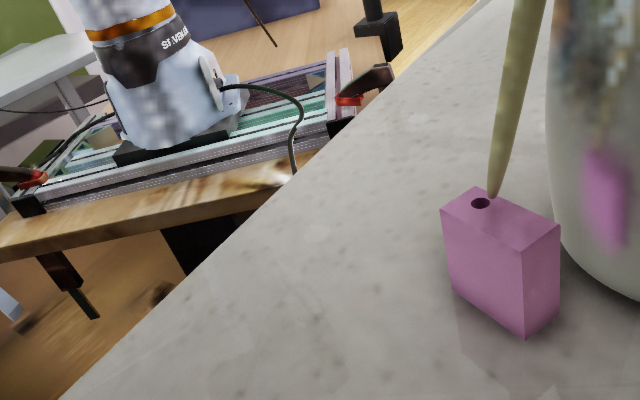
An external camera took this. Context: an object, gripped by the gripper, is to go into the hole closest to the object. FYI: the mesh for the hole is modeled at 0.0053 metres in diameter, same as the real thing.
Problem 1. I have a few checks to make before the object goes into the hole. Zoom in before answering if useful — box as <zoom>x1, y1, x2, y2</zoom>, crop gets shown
<zoom>440, 120, 540, 220</zoom>
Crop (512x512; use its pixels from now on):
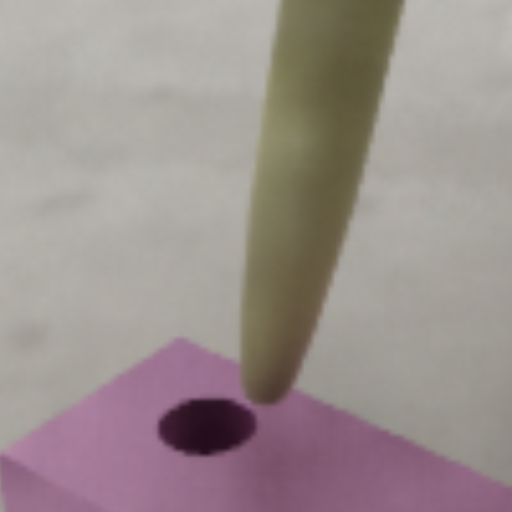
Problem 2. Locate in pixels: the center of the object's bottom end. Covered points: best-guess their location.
(263, 396)
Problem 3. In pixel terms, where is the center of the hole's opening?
(206, 426)
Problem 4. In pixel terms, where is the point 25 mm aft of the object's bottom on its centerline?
(330, 57)
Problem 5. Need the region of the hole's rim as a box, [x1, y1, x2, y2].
[157, 397, 257, 455]
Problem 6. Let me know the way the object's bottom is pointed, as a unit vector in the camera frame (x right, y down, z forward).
[0.14, 0.64, 0.75]
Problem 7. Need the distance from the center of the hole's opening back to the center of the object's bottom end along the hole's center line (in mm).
1.9 mm
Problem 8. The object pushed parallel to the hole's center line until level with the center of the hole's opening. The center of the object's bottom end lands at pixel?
(265, 423)
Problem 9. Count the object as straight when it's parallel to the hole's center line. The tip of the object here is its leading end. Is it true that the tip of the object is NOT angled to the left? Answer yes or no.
no
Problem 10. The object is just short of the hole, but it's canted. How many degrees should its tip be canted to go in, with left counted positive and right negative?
-10°
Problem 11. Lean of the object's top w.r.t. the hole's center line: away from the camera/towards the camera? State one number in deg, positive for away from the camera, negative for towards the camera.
-14
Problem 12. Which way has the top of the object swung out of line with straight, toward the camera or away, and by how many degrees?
Toward the camera, 14°
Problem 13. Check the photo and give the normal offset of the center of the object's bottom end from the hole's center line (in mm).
3.1 mm
